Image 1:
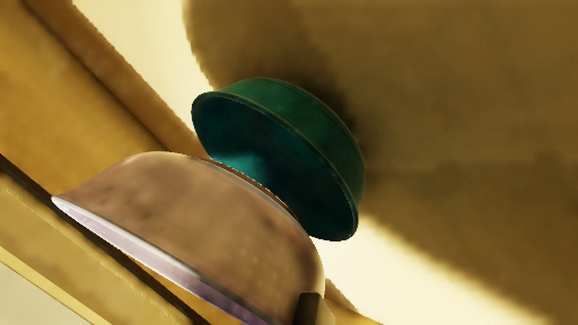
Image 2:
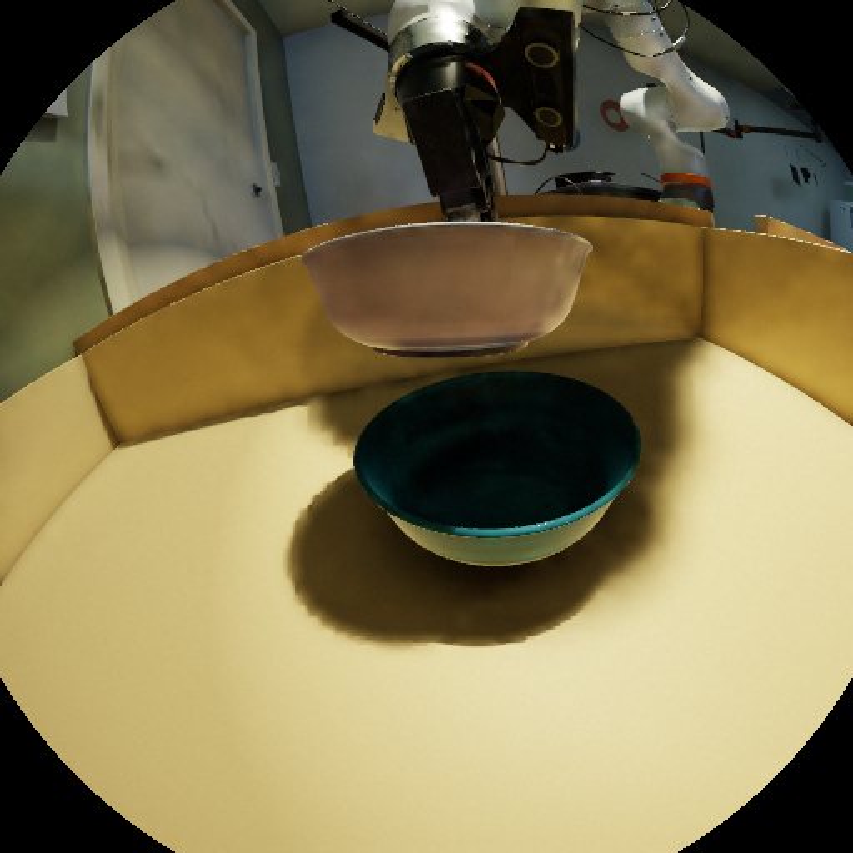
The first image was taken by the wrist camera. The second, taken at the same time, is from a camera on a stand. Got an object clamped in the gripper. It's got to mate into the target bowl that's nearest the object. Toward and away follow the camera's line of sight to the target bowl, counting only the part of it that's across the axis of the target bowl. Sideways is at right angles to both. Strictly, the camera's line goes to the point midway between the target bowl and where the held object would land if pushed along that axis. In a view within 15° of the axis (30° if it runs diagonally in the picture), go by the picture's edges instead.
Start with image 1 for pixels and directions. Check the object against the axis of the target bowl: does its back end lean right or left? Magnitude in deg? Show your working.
Leading end at (239, 202)
30 mm back along its center line: (202, 259)
If it were straight, that would be at (194, 254)
The difference has a component of 9.7 px right
At about 2.34 px/mm, that's 9.7 / 2.34 = 4.1 mm
Its back end leans asin(4.1 / 30) = 8° that way, so its leading end points left
Final answer: 8° right

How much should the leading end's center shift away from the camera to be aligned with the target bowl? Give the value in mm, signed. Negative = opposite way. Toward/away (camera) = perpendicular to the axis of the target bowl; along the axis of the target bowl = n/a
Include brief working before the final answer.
Image 1: leading end at (239, 202), target bowl at (267, 176)
Image 2: leading end at (450, 342), target bowl at (496, 425)
Let g be the gap along the axis, d the offset away from image 1's camera, and s the offset to the right in image 1
s ≈ -2.0 mm
In image 1 it looks 18.0 mm out along the axis: 0.93 g + 0.38 d = 18.0
In image 2 it looks 37.5 mm out along the axis: 0.87 g - 0.42 d + 0.26 s = 37.5
Solving: g = 30.5 mm, d = -27.3 mm
Final answer: 27.3
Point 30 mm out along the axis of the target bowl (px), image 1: (234, 214)
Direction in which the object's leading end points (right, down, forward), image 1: [0.45, -0.76, 0.47]
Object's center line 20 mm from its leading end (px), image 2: (448, 296)
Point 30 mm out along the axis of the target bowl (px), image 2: (489, 355)
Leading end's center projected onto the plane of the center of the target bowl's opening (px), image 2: (459, 405)
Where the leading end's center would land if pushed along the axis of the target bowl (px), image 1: (277, 158)

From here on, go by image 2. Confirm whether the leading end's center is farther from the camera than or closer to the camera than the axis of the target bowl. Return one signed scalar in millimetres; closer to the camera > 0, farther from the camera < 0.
-22.9

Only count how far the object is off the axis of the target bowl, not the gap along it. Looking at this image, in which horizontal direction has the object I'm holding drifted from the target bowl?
To the left.

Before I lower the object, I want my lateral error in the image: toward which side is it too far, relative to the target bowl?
The left.

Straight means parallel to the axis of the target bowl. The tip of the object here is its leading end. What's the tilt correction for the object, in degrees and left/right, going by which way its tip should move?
6° right

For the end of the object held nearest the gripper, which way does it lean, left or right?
right
